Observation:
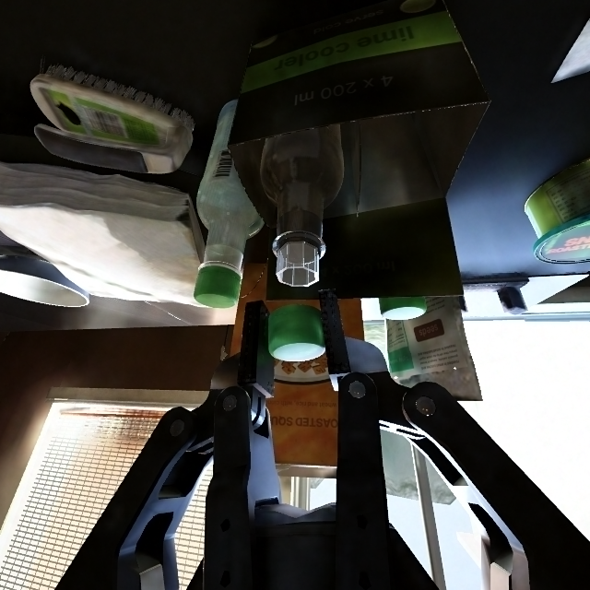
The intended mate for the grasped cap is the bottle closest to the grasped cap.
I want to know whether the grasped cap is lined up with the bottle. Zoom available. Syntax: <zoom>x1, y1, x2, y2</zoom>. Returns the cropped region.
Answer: <zoom>230, 240, 370, 380</zoom>
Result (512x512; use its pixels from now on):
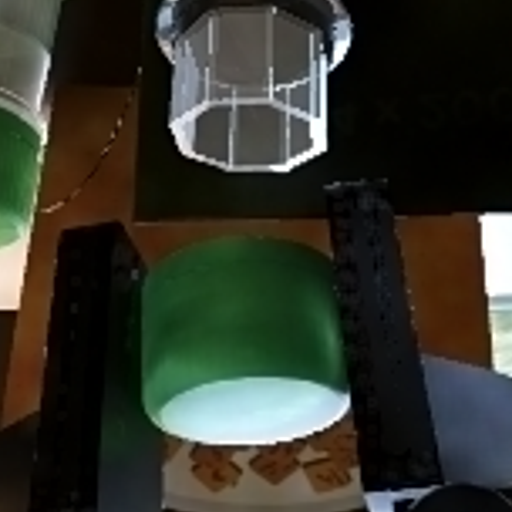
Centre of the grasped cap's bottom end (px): [242, 287]
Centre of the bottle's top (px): [248, 137]
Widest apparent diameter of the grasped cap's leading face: 198 px
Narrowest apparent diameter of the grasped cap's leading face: 96 px
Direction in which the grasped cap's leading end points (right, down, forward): [-0.05, -0.83, 0.56]
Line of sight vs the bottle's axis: 61.3 degrees
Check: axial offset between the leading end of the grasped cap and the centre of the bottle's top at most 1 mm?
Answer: No
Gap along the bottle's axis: 17.4 mm
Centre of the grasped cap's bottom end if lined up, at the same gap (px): [244, 264]
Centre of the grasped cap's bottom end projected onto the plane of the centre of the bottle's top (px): [246, 168]
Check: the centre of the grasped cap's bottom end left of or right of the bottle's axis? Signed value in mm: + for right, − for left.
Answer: -0.1
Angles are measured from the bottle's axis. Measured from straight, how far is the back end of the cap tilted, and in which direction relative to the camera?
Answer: 9.7°, toward the camera
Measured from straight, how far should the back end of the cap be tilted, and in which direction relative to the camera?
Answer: 9.7°, away from the camera
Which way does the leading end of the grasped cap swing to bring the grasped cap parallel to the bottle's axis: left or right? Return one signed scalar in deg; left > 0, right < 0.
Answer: -5.1
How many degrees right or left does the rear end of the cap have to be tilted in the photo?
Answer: 5.1° left.
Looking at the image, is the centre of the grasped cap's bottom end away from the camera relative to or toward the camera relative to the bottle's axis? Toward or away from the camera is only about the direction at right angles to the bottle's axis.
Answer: Away
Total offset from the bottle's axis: 8.6 mm
